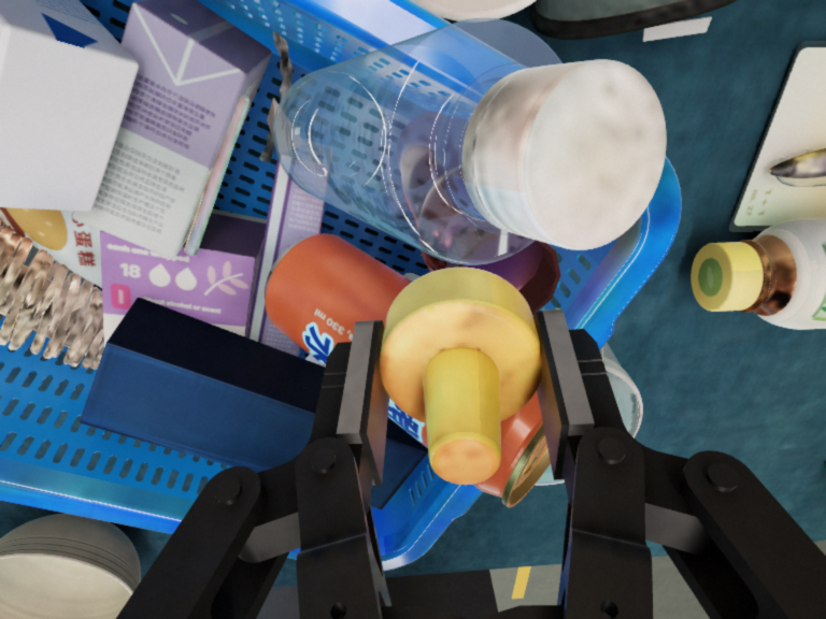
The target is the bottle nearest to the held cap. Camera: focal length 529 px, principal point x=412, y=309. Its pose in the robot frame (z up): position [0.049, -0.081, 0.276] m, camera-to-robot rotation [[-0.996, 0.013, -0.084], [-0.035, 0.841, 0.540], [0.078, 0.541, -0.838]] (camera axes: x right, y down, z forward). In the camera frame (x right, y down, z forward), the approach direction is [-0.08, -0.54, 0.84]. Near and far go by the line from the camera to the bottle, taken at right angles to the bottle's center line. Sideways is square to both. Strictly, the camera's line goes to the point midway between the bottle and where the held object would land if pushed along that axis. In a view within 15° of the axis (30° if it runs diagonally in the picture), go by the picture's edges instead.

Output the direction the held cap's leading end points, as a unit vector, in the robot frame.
[-0.12, 0.00, -0.99]
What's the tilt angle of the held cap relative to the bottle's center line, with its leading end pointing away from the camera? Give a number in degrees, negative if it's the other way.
3
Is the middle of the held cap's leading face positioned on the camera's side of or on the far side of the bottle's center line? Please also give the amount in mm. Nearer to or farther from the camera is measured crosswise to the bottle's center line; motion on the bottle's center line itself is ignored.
7.8 mm to the camera's side
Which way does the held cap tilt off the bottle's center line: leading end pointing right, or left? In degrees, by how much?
6 degrees right
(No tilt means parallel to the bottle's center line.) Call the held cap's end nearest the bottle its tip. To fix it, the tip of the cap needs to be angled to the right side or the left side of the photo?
It needs to be angled to the left side.
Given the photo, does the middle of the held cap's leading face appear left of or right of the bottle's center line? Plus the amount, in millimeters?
18.7 mm left
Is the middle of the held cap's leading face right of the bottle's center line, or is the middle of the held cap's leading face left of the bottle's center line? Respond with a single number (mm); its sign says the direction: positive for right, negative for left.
-18.7
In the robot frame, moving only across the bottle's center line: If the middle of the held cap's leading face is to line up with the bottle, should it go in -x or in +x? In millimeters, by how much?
20.2 mm -x
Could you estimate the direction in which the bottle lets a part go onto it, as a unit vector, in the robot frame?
[0.00, 0.00, -1.00]
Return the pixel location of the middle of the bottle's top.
x=507, y=280
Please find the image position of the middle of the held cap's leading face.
x=458, y=329
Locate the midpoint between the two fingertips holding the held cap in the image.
x=459, y=353
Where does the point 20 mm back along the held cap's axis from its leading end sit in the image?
x=460, y=375
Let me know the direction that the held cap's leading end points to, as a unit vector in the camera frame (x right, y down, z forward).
[0.04, -0.53, 0.84]
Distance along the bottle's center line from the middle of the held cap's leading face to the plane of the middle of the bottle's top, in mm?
27.3 mm
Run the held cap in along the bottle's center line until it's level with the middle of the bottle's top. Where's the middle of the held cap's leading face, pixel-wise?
x=445, y=281
